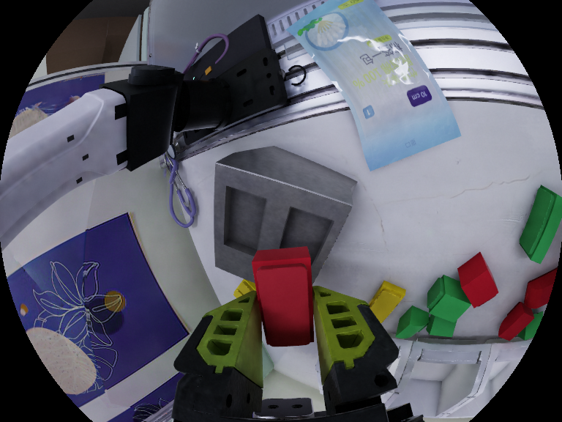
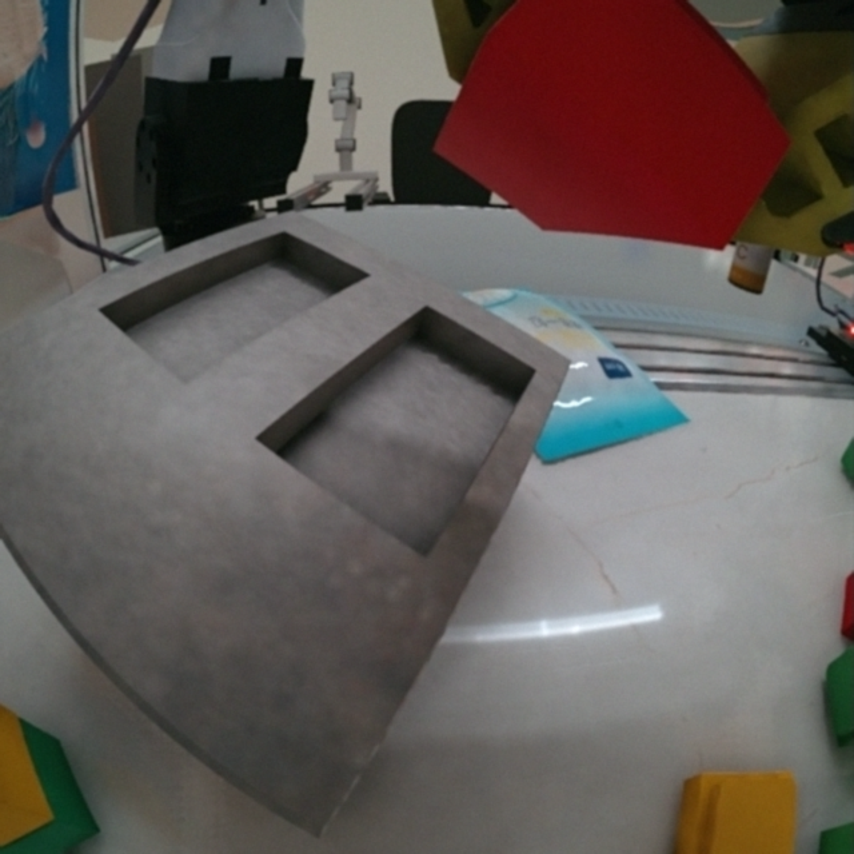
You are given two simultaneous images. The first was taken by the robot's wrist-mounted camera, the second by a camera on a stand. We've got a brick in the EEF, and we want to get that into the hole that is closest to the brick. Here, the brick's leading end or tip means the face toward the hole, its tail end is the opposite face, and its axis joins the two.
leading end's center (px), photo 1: x=286, y=292
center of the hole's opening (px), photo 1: x=300, y=245
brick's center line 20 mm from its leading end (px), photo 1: x=286, y=309
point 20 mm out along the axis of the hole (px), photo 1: x=295, y=261
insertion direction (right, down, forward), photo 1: [0.27, -0.49, 0.83]
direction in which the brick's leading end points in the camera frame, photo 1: [0.04, -0.13, 0.99]
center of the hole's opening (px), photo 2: x=426, y=395
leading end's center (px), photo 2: x=529, y=174
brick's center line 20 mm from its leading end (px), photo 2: x=594, y=92
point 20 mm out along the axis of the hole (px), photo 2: x=460, y=321
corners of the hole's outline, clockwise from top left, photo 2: x=253, y=438, x=426, y=304, x=536, y=370, x=427, y=558
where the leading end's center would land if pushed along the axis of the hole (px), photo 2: x=427, y=396
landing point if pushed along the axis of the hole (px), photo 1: x=300, y=245
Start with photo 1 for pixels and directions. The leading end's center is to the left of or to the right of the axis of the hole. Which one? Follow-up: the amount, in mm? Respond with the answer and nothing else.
right, 0.2 mm
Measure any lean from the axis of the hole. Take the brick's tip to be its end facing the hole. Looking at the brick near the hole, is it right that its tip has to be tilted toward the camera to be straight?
Yes
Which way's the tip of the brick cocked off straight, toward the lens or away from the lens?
Away
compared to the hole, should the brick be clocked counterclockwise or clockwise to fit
clockwise
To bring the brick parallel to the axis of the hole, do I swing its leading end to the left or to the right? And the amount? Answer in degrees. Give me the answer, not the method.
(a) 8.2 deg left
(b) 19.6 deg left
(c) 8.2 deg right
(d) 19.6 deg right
c
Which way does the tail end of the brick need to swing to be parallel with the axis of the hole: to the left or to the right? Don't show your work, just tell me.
left
